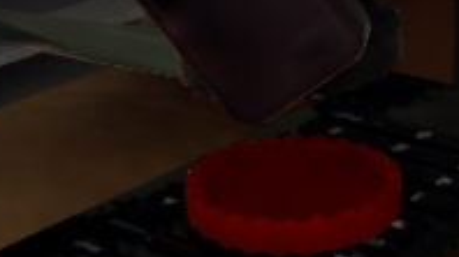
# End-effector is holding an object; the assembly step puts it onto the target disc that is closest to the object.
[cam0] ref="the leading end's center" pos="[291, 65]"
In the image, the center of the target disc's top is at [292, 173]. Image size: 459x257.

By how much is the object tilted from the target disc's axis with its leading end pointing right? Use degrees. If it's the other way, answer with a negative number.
+4
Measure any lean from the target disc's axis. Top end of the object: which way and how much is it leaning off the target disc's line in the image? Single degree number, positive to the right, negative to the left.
-4°
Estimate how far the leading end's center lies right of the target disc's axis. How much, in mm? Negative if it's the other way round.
+0.2
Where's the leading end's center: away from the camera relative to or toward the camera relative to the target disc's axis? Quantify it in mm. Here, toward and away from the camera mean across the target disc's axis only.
away, 0.3 mm
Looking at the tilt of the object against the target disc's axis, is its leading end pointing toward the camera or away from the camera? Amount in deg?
away, 1°
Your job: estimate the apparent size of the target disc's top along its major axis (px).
215 px
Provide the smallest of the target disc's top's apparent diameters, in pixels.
86 px
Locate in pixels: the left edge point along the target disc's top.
[184, 176]
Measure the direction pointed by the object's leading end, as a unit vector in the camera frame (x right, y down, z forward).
[0.10, 0.89, 0.44]
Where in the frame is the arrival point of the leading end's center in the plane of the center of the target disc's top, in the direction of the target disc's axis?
[294, 172]
